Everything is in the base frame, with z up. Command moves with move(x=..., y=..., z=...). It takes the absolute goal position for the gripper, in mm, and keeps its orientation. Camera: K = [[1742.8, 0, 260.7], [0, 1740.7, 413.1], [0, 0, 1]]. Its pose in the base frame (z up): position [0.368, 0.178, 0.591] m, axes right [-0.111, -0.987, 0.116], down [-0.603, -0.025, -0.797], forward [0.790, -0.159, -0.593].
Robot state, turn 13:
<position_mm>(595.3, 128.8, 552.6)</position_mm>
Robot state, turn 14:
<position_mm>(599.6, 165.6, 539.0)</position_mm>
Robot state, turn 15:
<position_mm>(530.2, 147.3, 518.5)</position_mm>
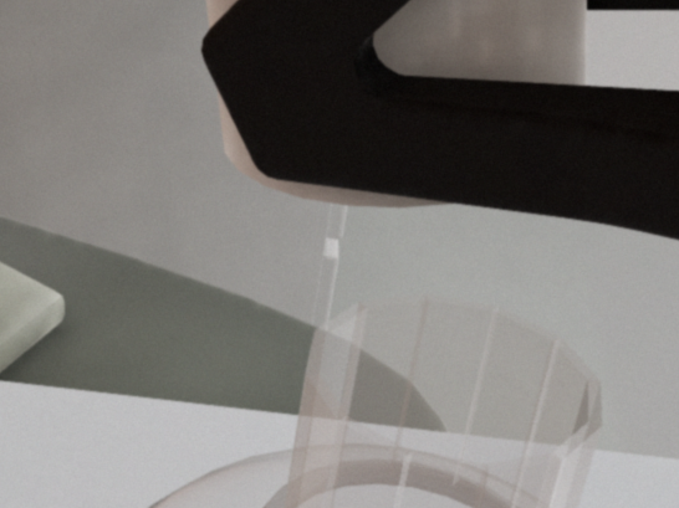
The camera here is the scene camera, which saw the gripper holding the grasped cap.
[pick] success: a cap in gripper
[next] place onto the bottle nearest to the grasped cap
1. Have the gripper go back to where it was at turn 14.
move(x=599.6, y=165.6, z=539.0)
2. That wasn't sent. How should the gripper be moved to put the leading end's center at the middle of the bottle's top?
move(x=520.7, y=139.1, z=494.5)
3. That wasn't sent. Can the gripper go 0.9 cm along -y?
move(x=530.2, y=138.3, z=518.5)
